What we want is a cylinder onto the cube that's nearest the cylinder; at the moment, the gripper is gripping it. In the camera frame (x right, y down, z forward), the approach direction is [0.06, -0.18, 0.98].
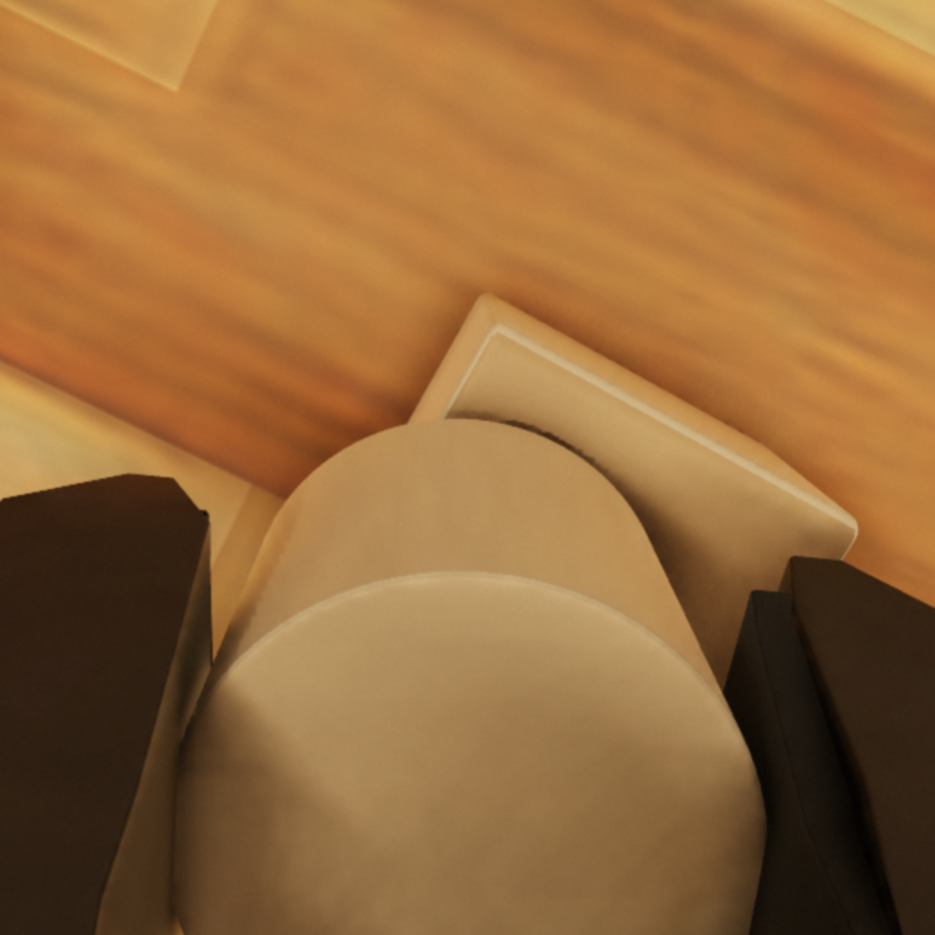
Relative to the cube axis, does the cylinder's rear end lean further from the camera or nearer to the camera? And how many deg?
Further, 3°
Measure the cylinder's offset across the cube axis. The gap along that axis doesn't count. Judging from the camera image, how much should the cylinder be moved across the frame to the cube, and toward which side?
8.5 mm toward the right
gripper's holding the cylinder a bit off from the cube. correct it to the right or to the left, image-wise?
to the right
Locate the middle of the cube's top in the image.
(574, 600)
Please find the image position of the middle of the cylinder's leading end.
(454, 617)
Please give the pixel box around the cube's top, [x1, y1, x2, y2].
[293, 319, 870, 863]
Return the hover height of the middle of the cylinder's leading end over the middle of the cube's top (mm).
2.3 mm
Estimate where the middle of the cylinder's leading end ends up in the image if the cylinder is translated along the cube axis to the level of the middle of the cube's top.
(454, 606)
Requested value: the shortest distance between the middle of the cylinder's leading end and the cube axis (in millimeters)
8.6 mm
